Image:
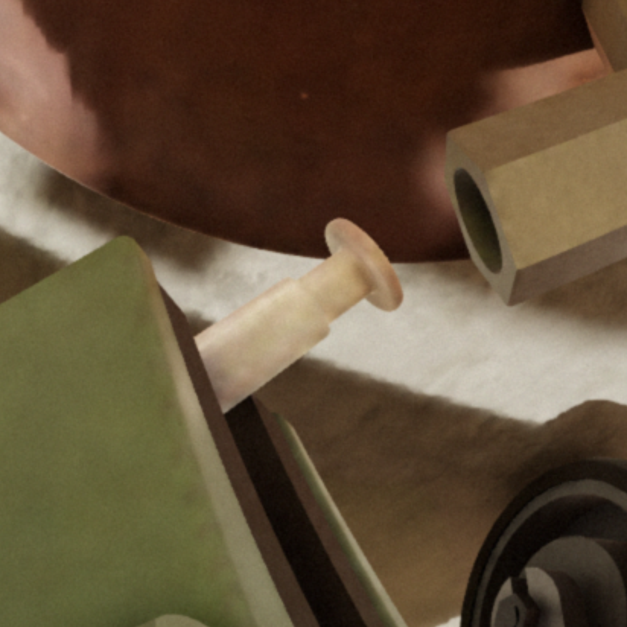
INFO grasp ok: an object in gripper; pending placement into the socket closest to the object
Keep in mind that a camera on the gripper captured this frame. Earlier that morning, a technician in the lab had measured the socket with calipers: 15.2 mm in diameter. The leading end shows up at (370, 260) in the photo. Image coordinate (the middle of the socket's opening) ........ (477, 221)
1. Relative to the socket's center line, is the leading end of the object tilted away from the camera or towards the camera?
away
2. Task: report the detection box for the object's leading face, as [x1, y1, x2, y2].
[336, 214, 407, 303]
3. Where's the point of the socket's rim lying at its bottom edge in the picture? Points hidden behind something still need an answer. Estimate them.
(497, 274)
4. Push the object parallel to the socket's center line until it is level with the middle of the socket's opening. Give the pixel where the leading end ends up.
(481, 220)
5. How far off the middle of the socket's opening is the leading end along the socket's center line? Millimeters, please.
15.0 mm
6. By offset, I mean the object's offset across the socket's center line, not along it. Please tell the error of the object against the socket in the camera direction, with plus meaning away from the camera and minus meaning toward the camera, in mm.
-2.2 mm
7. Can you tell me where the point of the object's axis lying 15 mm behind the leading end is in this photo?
(275, 329)
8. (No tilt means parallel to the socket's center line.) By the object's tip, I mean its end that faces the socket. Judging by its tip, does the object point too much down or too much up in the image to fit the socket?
up
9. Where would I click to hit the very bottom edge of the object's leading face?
(402, 304)
